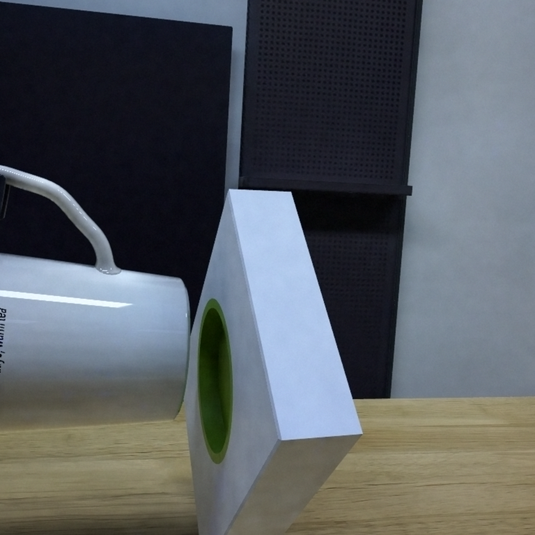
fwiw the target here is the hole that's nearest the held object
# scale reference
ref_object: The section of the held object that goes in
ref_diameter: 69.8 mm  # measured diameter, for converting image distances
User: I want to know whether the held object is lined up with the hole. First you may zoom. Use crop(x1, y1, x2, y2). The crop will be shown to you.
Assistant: crop(0, 170, 320, 490)
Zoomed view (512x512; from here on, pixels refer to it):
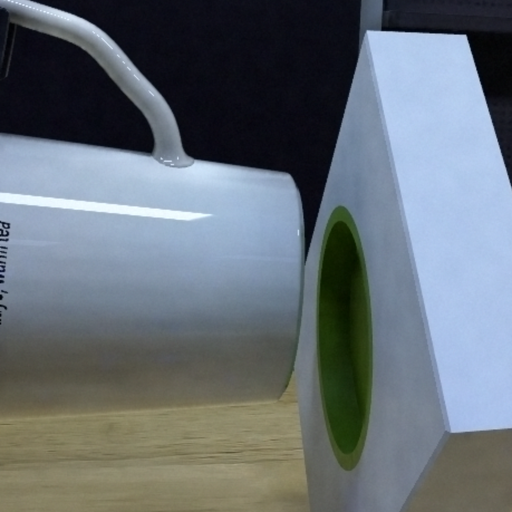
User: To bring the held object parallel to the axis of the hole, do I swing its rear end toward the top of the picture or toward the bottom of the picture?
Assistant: Down
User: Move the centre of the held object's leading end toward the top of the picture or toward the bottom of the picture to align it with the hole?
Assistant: Down
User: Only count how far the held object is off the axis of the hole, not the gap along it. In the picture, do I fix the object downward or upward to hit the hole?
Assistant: Fix it downward in the picture.
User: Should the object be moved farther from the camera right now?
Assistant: Yes
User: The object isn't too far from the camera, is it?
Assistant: No, it isn't.
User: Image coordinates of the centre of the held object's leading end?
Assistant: [284, 286]
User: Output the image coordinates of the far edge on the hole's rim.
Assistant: [318, 334]
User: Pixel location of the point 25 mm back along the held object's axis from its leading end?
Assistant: [199, 282]
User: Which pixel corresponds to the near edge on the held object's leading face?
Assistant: [305, 282]
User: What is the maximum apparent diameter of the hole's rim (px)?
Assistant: 233
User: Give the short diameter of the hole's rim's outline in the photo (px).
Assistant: 49
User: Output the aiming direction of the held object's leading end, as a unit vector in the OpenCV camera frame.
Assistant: [0.95, 0.08, 0.30]
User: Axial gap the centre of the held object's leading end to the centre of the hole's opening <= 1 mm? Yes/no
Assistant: No
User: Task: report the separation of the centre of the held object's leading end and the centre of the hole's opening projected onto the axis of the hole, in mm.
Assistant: 18.0
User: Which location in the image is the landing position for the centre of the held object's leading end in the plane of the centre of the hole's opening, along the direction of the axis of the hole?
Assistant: [343, 284]
